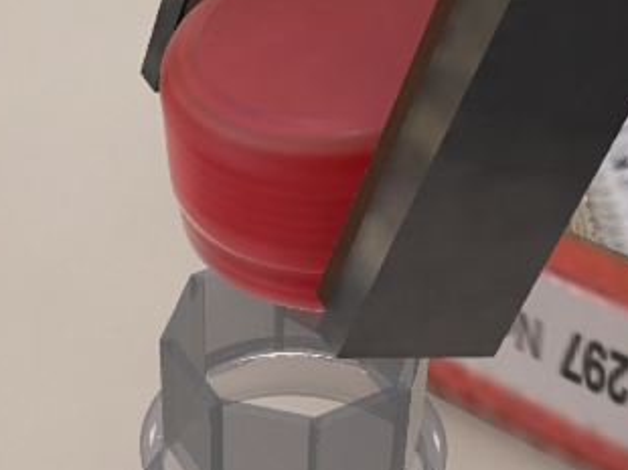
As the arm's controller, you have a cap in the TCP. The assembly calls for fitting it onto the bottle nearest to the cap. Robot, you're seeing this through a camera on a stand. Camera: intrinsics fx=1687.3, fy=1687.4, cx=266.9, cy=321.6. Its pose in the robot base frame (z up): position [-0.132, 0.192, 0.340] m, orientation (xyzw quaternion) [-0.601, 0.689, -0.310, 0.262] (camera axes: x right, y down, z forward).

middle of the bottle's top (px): [298, 330]
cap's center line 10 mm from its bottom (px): [343, 111]
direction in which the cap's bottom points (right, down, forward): [0.09, 0.72, 0.69]
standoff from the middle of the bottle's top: 15.0 mm
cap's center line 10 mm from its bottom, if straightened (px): [355, 108]
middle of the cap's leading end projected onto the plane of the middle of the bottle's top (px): [343, 317]
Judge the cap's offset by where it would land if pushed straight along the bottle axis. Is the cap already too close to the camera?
No
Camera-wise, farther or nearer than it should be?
Farther
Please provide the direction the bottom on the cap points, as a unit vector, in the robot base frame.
[0.02, -0.11, -0.99]
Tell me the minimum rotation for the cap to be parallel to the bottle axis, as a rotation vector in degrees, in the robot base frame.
[6, 1, 0]
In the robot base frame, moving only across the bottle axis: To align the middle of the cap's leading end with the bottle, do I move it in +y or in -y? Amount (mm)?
4.8 mm +y
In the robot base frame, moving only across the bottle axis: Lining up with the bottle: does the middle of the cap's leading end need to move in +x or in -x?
-x
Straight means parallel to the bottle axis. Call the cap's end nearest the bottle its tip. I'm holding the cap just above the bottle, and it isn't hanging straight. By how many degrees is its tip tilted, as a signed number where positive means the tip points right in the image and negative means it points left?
6°
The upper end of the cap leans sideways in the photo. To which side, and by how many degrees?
Left, 6°
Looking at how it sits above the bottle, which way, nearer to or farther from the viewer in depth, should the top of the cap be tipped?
Away from the viewer
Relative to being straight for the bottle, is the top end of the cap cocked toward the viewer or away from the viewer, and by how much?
Toward the viewer, 2°
